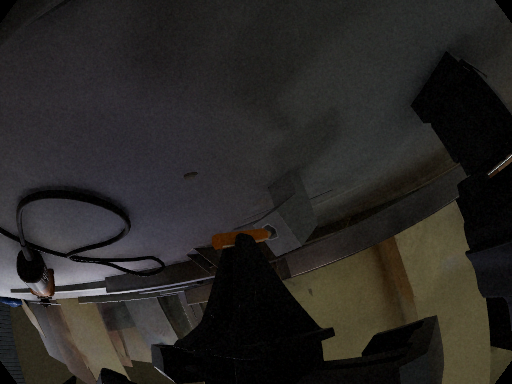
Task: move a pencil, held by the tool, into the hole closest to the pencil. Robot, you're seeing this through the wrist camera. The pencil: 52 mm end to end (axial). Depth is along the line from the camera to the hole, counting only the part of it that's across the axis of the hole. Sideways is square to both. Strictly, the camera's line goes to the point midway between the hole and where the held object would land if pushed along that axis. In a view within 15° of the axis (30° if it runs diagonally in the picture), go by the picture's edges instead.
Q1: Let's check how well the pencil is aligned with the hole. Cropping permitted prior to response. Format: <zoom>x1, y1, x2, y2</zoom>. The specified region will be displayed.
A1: <zoom>230, 170, 330, 270</zoom>
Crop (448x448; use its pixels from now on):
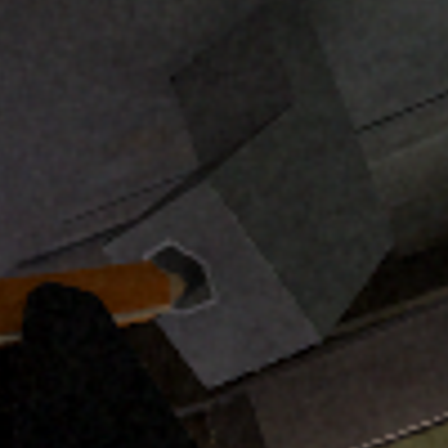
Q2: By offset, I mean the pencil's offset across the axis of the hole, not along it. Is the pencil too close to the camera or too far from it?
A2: Too close
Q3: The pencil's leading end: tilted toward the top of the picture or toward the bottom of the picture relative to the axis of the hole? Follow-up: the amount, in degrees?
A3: 22° down
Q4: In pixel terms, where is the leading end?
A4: [188, 283]
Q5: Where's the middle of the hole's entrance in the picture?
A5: [179, 279]
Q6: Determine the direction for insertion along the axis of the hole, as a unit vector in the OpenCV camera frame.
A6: [0.56, -0.35, 0.75]
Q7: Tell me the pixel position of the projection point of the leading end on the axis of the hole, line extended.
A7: [167, 290]
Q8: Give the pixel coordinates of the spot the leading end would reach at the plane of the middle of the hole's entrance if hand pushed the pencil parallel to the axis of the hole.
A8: [199, 272]
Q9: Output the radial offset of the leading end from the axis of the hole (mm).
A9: 5.1
